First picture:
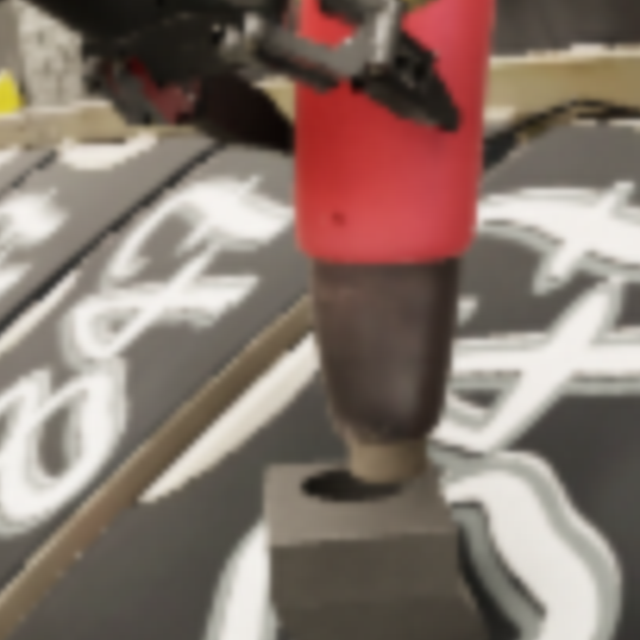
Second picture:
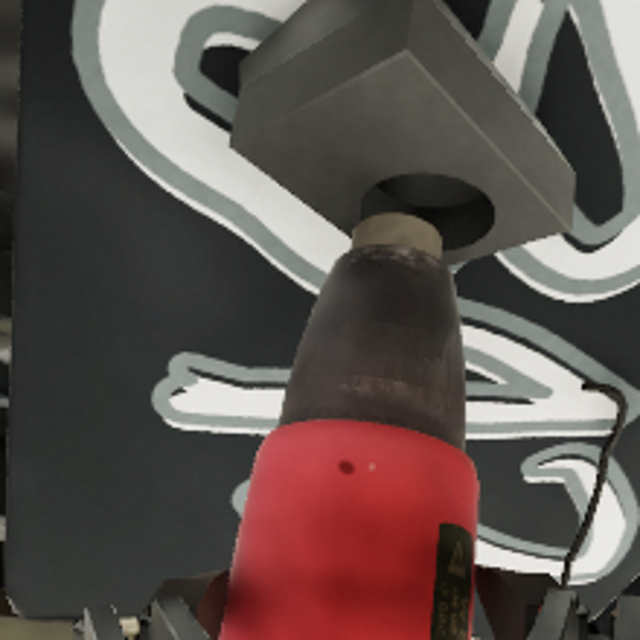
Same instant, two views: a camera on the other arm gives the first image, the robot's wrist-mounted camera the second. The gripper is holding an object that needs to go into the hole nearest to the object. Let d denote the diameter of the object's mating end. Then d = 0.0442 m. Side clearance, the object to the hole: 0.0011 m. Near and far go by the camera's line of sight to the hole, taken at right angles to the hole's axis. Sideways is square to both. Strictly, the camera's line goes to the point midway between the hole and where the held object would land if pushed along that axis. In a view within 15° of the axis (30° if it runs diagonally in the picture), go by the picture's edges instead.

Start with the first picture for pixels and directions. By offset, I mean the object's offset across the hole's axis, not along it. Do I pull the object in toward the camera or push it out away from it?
Pull it in toward the camera, 2.4 mm.

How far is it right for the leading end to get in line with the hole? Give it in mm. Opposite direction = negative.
-13.2

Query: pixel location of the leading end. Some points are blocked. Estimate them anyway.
(389, 469)

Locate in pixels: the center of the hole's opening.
(358, 483)

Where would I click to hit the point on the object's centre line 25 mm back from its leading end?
(386, 403)

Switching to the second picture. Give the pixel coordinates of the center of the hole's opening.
(426, 215)

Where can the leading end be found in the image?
(396, 238)

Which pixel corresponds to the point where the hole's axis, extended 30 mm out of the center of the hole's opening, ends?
(416, 293)

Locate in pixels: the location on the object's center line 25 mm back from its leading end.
(388, 300)

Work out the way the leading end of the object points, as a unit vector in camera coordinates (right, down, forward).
[0.15, -0.94, 0.31]

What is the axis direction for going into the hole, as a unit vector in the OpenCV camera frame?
[0.15, -0.94, 0.29]

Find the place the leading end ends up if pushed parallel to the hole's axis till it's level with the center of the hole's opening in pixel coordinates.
(398, 229)

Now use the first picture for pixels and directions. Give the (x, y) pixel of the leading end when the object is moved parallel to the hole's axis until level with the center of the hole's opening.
(390, 480)

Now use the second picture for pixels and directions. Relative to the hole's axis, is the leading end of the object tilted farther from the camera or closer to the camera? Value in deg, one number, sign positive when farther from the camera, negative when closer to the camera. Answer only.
1
